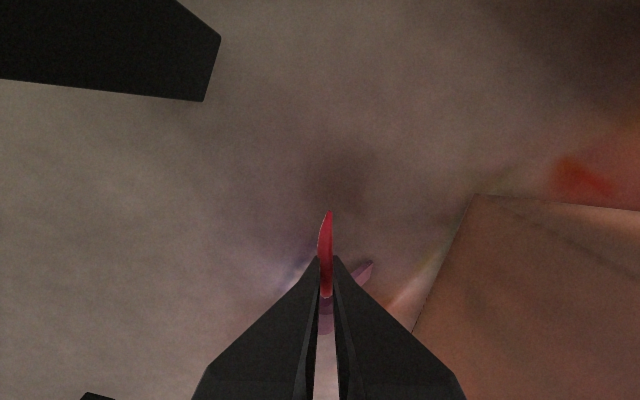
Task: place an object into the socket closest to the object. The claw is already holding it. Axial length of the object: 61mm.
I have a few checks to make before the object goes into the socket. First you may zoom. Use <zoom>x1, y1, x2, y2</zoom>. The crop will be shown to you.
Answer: <zoom>260, 230, 380, 350</zoom>
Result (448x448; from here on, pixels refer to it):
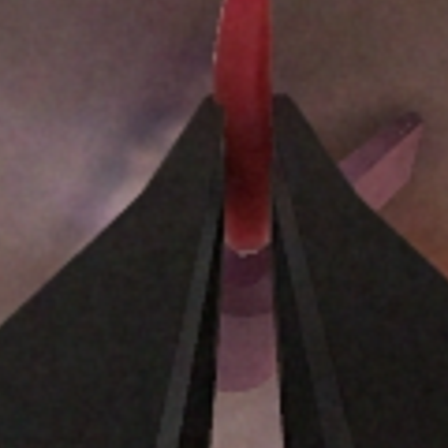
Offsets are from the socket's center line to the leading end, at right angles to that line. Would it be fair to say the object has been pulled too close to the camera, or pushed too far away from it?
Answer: pulled
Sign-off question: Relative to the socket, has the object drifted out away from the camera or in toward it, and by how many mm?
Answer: In toward the camera, 5.0 mm
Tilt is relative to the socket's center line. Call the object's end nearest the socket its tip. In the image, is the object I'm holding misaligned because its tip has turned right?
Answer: Yes
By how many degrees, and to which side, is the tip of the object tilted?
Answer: 6° to the right
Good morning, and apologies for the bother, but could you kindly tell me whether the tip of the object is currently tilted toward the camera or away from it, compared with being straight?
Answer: Away
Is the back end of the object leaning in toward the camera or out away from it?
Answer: toward
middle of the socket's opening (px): [239, 260]
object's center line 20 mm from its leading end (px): [246, 156]
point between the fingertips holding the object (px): [247, 125]
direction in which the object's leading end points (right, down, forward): [0.01, 0.90, 0.44]
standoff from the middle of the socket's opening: 9.9 mm
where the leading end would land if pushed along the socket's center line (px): [240, 286]
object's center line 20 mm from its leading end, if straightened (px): [260, 152]
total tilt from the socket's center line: 7°
